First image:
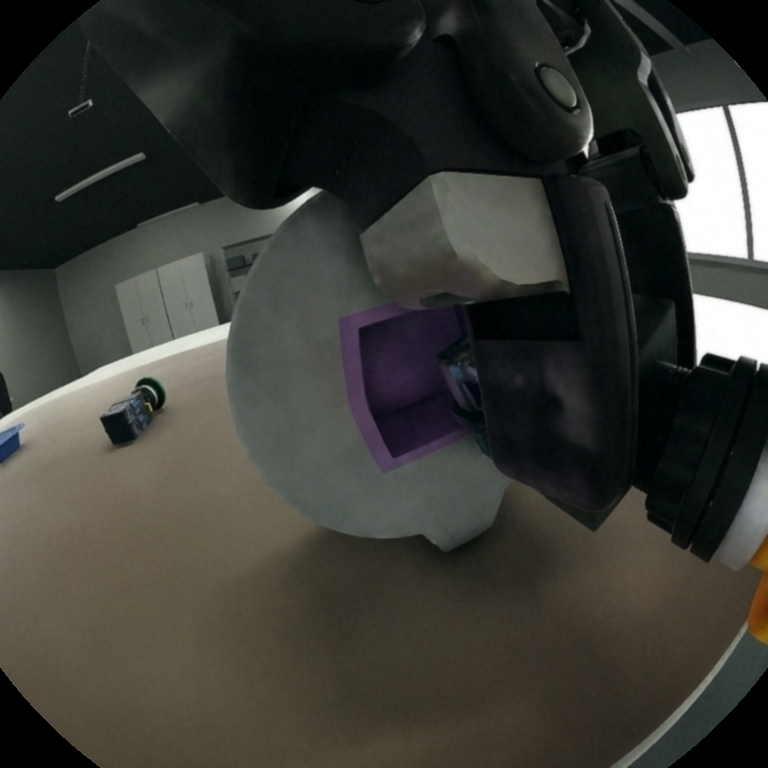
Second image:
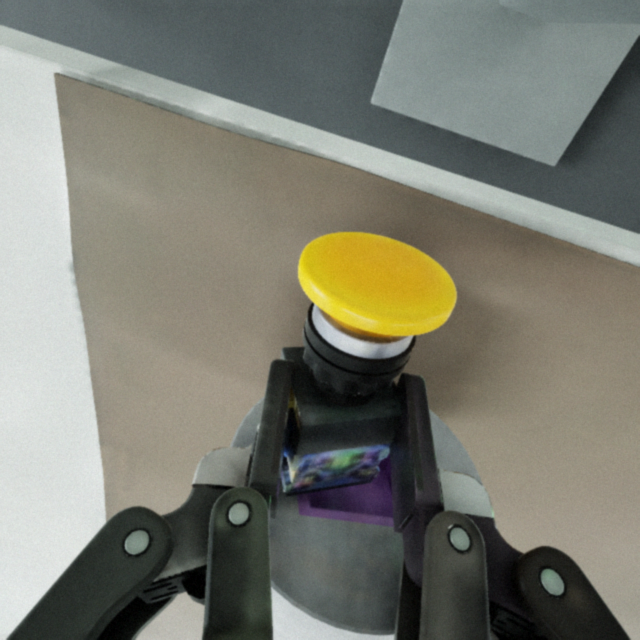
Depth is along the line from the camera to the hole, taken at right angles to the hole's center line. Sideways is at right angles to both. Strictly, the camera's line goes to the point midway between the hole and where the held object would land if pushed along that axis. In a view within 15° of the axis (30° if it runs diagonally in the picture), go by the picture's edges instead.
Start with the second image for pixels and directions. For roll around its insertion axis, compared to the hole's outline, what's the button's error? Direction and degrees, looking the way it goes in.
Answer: Counterclockwise 16.8°

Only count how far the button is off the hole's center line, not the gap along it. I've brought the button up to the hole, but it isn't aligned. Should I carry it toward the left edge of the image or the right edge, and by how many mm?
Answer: The right edge, 15.5 mm

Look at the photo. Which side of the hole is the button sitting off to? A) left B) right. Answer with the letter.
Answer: A
